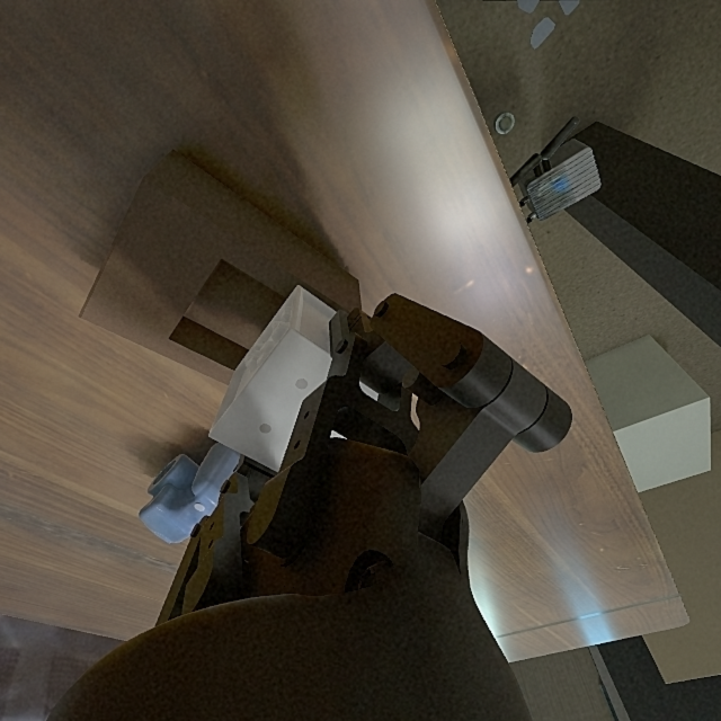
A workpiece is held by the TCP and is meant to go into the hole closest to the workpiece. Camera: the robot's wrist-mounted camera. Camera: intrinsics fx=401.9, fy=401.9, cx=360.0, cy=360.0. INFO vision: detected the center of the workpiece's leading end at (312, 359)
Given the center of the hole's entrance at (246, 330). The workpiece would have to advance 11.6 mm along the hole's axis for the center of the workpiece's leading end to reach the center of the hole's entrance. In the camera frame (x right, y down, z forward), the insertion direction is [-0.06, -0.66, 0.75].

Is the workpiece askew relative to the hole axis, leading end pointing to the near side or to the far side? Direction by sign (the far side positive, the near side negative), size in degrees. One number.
15

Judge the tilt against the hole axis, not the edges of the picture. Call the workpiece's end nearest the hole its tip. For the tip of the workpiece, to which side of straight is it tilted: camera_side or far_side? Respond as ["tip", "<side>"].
["tip", "far_side"]

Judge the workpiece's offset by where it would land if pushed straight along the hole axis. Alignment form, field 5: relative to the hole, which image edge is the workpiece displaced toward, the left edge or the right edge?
Right edge

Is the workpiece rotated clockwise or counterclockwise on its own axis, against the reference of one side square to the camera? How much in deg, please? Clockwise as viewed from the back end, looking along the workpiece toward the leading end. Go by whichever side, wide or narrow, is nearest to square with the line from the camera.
33 degrees clockwise

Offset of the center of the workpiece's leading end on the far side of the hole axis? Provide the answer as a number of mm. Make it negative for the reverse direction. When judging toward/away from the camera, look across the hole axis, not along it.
2.5

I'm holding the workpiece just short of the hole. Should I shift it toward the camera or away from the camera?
I should shift it toward the camera.

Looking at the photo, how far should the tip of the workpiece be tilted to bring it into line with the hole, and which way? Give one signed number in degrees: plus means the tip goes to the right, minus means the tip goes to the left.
-2°

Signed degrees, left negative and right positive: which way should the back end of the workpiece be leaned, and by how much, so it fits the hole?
+2°
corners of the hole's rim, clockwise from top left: (221, 258), (325, 322), (265, 385), (167, 338)
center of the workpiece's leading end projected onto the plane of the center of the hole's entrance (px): (312, 344)
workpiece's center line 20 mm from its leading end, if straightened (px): (310, 389)
